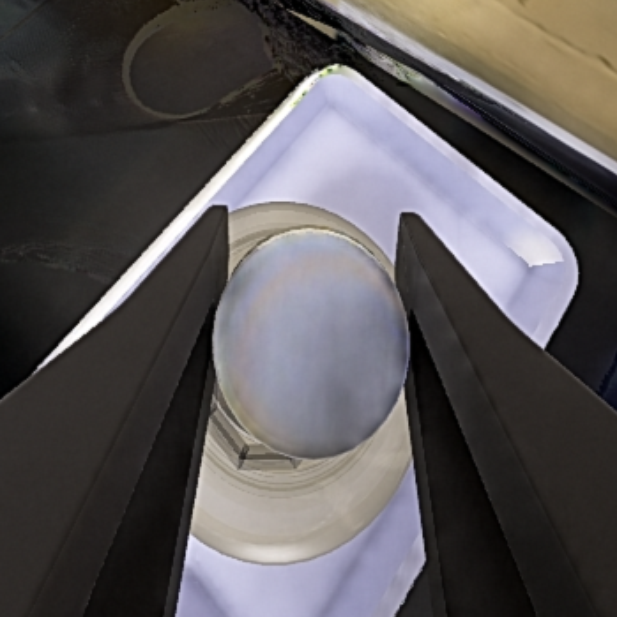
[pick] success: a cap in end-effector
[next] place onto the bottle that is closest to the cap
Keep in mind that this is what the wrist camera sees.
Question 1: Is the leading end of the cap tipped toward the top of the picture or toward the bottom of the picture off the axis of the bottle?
Up
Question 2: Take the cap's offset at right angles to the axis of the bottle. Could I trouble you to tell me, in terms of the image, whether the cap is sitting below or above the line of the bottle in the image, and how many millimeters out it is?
Above, 9 mm
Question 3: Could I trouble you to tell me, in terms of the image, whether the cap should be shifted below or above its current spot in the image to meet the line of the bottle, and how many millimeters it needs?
Below, 9 mm
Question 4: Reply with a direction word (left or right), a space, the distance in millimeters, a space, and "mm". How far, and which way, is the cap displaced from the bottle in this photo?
right 7 mm
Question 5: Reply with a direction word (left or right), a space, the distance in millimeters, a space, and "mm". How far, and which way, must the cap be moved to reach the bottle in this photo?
left 7 mm
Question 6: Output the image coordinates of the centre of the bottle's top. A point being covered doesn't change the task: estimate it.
[267, 384]
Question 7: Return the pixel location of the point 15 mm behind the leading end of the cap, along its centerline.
[310, 334]
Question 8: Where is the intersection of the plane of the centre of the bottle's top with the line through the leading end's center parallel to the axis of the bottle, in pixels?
[308, 325]
